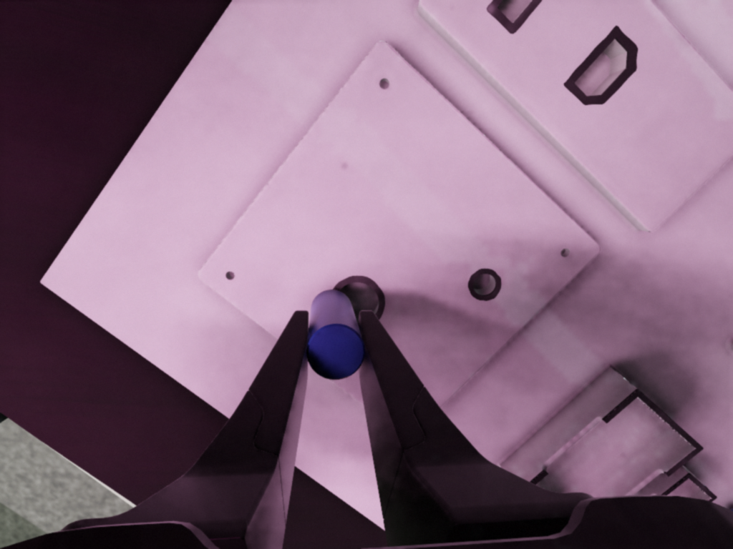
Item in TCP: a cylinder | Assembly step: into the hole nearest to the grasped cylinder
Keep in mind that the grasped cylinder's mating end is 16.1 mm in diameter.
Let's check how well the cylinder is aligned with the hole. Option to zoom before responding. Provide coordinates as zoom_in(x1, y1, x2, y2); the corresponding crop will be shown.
zoom_in(240, 240, 410, 410)
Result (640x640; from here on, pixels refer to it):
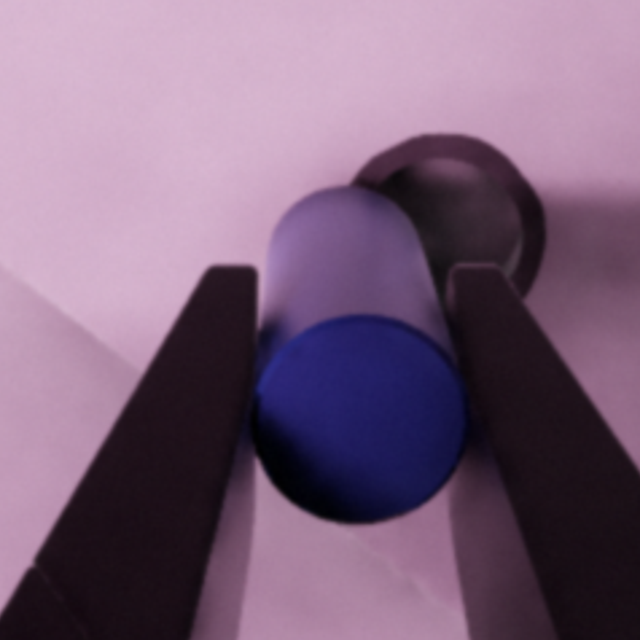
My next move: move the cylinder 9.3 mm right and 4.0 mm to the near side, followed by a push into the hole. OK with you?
Not yet. Tilt the cylinder's back end 5.5° left and 7.1° to the far side, pivoting on its leading end. Then make that move, and guide it straight in.
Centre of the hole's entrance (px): (440, 237)
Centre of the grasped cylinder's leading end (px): (344, 261)
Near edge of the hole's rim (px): (457, 159)
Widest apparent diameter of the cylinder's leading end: 156 px
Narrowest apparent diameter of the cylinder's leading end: 150 px
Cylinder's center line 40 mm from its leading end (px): (356, 379)
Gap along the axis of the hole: 1.6 mm
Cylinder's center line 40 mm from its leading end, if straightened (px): (296, 429)
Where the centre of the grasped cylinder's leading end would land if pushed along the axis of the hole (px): (346, 256)
